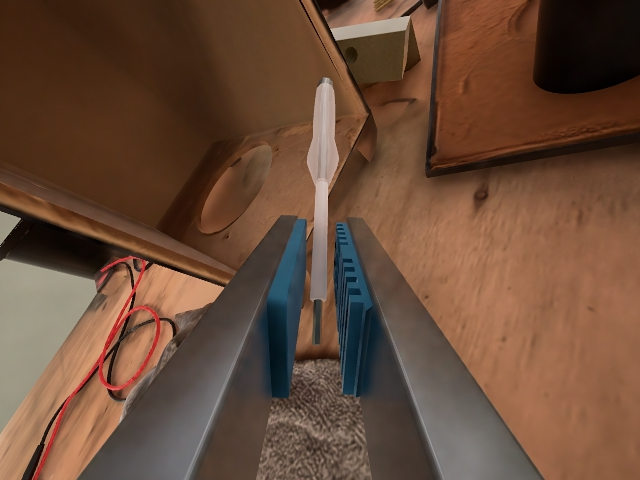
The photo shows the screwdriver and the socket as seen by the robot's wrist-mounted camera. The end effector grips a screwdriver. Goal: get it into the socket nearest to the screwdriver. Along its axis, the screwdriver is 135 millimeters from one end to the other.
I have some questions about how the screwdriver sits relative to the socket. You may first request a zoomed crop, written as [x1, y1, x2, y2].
[260, 10, 400, 150]
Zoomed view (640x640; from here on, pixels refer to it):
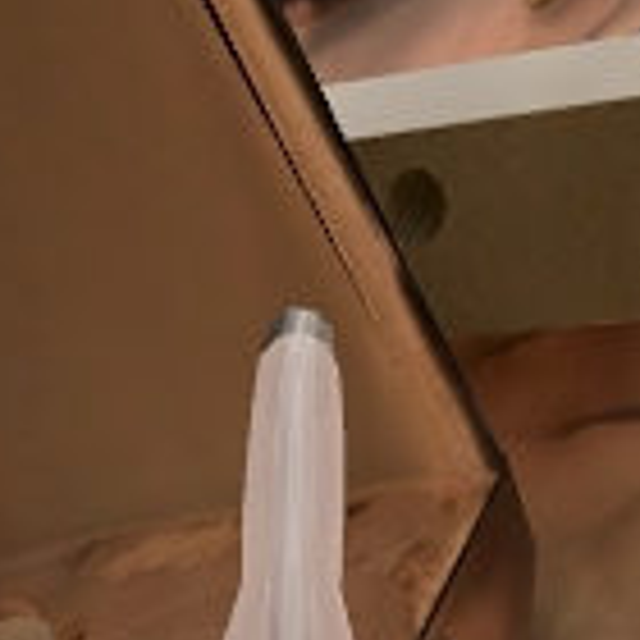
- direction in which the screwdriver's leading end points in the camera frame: [0.03, -0.85, 0.53]
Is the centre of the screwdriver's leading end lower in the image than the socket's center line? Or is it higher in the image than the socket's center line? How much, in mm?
higher, 9 mm
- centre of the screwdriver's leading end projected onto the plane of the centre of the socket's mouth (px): (443, 144)
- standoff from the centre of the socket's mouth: 87 mm
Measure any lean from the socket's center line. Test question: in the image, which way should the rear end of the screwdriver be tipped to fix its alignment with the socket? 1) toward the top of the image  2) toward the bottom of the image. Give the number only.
1
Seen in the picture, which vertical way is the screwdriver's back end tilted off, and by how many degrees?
Down, 5°
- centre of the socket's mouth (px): (414, 208)
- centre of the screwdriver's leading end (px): (298, 345)
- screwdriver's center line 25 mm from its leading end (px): (294, 460)
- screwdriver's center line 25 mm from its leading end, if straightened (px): (234, 434)
